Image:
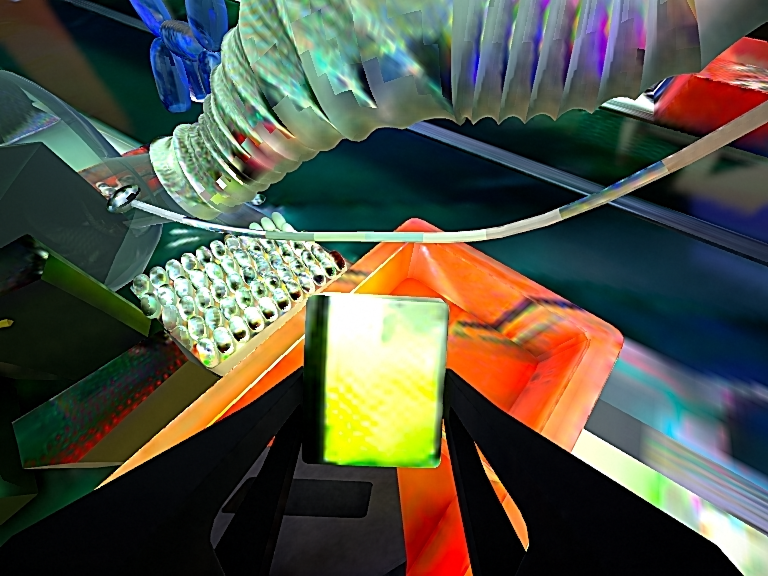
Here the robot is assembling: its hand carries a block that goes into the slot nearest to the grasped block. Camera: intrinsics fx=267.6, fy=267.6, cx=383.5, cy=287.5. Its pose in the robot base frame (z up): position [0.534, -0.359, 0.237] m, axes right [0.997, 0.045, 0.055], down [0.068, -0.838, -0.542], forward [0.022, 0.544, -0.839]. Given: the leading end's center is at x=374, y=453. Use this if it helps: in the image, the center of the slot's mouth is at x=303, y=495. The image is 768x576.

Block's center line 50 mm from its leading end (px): x=380, y=332
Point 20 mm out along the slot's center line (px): x=305, y=448
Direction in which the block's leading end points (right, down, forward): [-0.06, 1.00, 0.07]
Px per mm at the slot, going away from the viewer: 2.0
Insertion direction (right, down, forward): [-0.07, 1.00, 0.04]
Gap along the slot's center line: 20.1 mm
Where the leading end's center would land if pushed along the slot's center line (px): x=370, y=500
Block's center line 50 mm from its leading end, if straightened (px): x=382, y=331
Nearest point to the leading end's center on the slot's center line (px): x=305, y=448
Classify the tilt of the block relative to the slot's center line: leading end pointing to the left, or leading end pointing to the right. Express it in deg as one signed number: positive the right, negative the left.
1
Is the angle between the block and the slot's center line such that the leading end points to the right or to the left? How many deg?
Right, 1°
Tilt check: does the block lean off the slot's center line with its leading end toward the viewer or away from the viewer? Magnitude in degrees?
Away, 1°
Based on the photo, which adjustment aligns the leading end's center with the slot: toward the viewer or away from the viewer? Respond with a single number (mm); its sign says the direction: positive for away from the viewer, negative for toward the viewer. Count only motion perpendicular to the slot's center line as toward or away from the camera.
3.5
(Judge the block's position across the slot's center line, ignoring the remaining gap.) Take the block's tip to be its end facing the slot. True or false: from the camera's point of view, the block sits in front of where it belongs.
True
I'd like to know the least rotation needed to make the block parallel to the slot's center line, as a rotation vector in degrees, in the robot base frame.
[-2, 0, -1]
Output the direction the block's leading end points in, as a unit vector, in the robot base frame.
[0.01, -0.80, -0.60]
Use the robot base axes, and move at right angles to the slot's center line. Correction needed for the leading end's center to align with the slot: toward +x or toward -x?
-x
